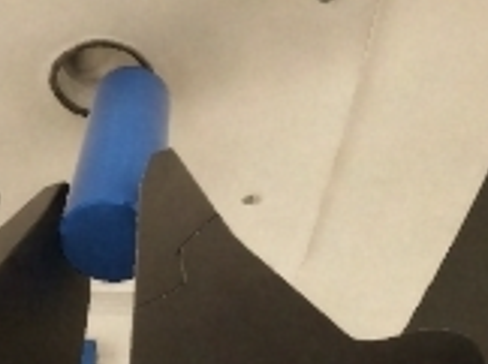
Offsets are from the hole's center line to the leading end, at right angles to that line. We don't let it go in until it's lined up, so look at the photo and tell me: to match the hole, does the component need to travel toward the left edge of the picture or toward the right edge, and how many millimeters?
Toward the left edge, 6.3 mm

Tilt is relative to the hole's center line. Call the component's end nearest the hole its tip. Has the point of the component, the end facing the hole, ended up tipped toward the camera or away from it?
Away from it

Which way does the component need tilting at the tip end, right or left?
Left

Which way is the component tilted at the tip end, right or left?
Right
